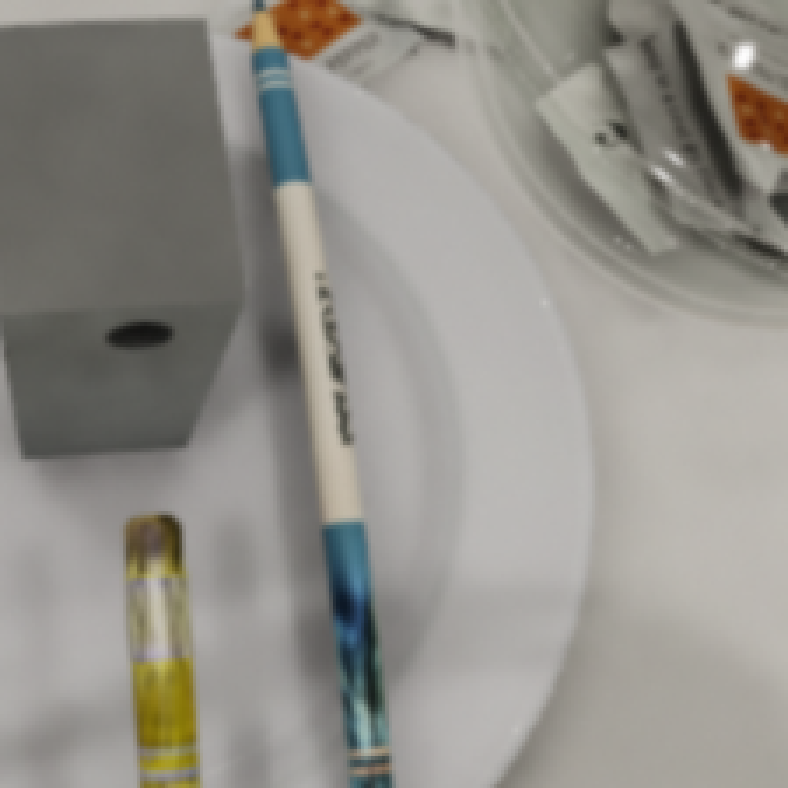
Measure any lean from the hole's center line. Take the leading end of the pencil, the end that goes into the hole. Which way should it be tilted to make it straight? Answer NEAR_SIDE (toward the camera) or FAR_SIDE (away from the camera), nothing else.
FAR_SIDE
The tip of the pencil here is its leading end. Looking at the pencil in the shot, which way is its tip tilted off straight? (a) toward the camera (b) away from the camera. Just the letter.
a
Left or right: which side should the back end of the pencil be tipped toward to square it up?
Right
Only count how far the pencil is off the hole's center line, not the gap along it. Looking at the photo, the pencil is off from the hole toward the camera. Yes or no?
Yes
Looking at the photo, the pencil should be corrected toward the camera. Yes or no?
No
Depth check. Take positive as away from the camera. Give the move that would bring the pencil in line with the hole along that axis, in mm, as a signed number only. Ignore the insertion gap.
+5
